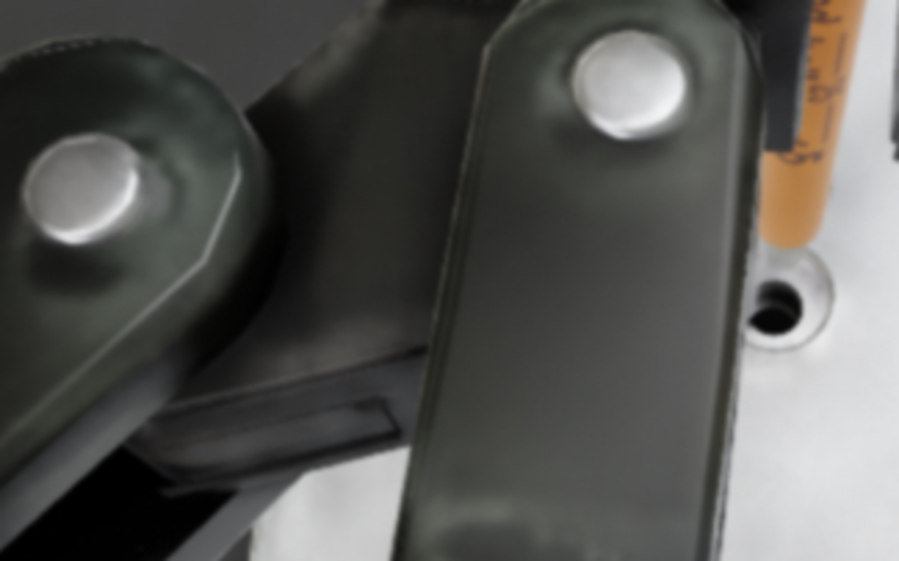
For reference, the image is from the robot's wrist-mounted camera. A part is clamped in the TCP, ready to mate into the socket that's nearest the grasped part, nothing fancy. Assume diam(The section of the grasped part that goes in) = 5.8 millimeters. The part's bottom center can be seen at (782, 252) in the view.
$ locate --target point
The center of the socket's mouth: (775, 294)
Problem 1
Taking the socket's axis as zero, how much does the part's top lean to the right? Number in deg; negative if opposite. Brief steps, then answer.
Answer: Bottom at (782, 252)
50 mm back along its center line: (809, 54)
If it were straight, that would be at (798, 102)
The difference has a component of 11.7 px to the right
At about 11.62 px/mm, that's 11.7 / 11.62 = 1.0 mm
Its top leans asin(1.0 / 50) = 1° that way, so its bottom points to the left
So: 1
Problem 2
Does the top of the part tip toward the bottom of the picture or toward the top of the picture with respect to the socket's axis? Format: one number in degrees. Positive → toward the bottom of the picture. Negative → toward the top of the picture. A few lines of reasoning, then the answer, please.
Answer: Bottom at (782, 252)
50 mm back along its center line: (809, 54)
If it were straight, that would be at (798, 102)
The difference has a component of 48.7 px toward the top of the picture
At about 10.92 px/mm, that's 48.7 / 10.92 = 4.5 mm
Its top leans asin(4.5 / 50) = 5° that way, so its bottom points toward the bottom of the picture
So: -5
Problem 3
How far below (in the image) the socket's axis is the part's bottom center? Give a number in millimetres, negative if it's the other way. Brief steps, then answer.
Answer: Bottom at (782, 252), socket at (775, 294)
Gap along the axis ≈ 1.4 mm
Pushed straight in, it lands at (781, 255)
Its miss has a component of 39.1 px toward the top of the picture
Scale that way ≈ 8.72 px/mm
Offset = 39.1 / 8.72 = 4.5 mm
So: -4.5
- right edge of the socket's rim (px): (829, 295)
